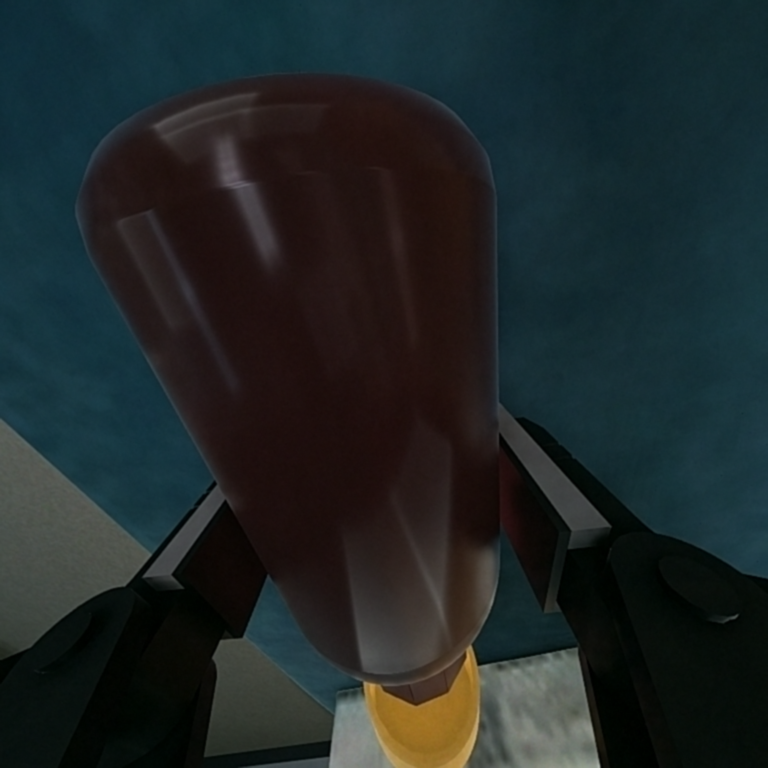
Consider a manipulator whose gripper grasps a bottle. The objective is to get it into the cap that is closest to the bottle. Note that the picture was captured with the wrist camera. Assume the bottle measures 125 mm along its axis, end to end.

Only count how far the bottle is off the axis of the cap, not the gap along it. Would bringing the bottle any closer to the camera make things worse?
No
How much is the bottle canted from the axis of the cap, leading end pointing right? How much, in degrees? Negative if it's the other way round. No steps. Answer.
3
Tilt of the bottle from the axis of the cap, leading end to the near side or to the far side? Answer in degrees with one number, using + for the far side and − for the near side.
1
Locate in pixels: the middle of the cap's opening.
[418, 661]
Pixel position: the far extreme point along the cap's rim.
[409, 601]
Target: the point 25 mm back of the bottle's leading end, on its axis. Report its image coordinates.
[401, 575]
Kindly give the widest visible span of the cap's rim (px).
153
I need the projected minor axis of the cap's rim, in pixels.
102
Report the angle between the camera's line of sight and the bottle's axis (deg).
24
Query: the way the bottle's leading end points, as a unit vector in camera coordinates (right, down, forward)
[0.18, 0.92, 0.36]
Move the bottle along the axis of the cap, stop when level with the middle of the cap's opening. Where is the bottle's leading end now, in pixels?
[418, 656]
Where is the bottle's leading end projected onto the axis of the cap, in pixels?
[413, 625]
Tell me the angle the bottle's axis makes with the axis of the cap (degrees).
3
